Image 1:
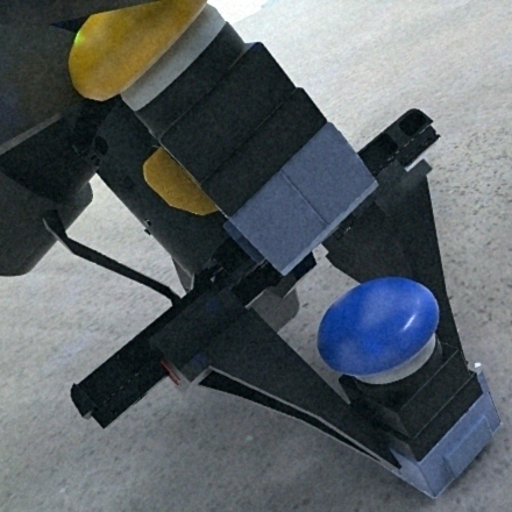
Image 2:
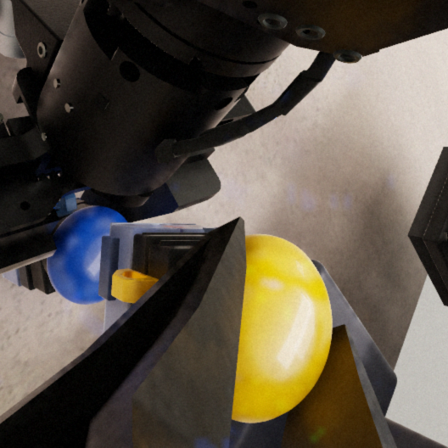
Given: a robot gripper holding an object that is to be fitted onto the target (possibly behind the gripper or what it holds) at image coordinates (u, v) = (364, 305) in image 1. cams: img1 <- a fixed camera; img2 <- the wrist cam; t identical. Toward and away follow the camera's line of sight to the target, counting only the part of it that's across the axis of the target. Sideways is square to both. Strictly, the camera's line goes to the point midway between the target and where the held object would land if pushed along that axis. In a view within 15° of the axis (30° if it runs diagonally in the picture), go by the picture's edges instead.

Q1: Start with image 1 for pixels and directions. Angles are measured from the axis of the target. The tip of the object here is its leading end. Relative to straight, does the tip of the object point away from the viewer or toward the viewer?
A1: toward
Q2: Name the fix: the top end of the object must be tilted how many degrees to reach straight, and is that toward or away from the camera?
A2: 2.6 degrees toward the camera
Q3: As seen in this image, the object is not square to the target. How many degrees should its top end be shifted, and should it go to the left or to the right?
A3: 12.4 degrees, to the right
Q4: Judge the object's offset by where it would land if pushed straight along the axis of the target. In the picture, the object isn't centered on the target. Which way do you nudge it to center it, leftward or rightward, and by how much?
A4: Rightward, 4.1 mm
